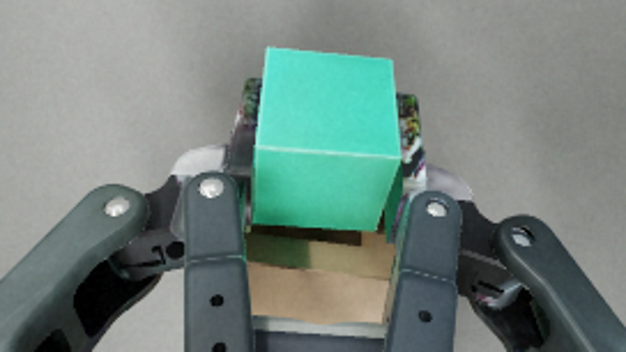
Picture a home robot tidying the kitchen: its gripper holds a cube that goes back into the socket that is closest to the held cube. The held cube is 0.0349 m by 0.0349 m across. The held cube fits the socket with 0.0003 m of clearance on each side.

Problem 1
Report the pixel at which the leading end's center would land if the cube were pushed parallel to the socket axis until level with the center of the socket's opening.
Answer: (314, 186)
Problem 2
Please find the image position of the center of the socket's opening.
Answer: (313, 191)
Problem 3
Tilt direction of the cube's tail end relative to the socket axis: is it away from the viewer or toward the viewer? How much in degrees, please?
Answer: 6.7° toward
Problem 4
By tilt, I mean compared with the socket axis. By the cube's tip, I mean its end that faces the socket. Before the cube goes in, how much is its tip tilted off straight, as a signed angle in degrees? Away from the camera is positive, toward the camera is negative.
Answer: +6.7°
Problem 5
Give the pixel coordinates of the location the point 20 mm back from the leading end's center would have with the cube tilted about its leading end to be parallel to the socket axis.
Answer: (324, 129)
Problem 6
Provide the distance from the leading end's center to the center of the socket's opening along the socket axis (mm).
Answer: 4
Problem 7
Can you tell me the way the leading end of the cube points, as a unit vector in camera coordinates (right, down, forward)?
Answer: [-0.13, 0.64, 0.75]
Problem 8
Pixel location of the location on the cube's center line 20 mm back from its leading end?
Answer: (323, 135)
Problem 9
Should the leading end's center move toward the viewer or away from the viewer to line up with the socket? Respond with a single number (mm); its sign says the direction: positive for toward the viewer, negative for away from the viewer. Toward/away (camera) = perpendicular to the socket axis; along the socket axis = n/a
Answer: 2
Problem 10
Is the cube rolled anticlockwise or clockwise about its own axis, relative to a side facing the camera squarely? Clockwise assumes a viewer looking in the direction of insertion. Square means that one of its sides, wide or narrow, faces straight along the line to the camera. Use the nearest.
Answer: anticlockwise
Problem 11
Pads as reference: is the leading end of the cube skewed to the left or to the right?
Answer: left
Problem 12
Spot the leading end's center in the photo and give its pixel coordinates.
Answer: (316, 177)
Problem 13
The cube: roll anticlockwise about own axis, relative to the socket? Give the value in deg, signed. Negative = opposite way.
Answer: 3.9
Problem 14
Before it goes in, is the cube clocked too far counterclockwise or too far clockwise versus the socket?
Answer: counterclockwise
